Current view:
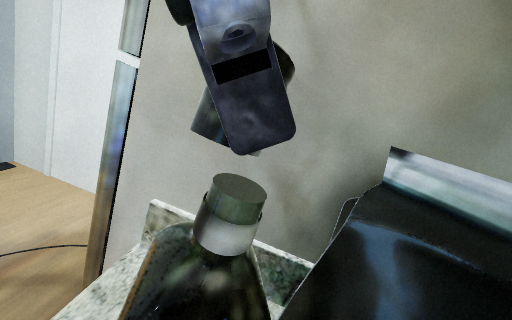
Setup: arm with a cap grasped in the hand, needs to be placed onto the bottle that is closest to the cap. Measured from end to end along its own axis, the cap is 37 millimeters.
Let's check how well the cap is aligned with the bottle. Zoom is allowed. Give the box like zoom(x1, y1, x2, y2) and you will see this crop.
zoom(140, 70, 370, 300)
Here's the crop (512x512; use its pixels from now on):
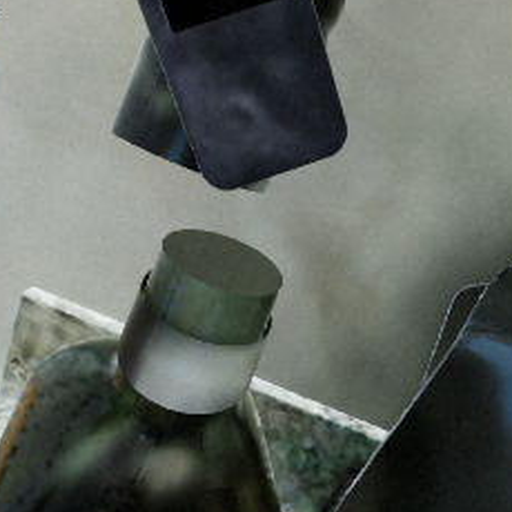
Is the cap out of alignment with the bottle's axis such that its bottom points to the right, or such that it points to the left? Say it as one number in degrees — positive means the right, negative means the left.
-3
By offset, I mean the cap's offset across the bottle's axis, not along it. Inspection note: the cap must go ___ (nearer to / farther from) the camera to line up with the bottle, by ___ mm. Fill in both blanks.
Farther from, 4 mm
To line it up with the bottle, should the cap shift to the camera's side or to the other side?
the other side
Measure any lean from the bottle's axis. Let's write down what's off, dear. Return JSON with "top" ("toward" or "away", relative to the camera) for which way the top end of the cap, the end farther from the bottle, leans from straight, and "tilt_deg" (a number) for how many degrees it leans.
{"top": "away", "tilt_deg": 7}
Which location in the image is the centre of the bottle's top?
(224, 258)
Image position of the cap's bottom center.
(191, 161)
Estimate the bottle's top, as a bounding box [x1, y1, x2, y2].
[162, 229, 283, 295]
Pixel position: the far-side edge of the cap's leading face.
(198, 158)
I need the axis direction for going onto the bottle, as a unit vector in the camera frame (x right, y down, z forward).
[-0.35, 0.91, 0.24]
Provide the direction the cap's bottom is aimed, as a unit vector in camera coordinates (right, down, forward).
[-0.39, 0.92, 0.11]
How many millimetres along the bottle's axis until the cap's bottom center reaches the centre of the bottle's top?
19 mm
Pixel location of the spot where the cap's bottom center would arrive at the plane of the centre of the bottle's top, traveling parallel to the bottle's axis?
(163, 246)
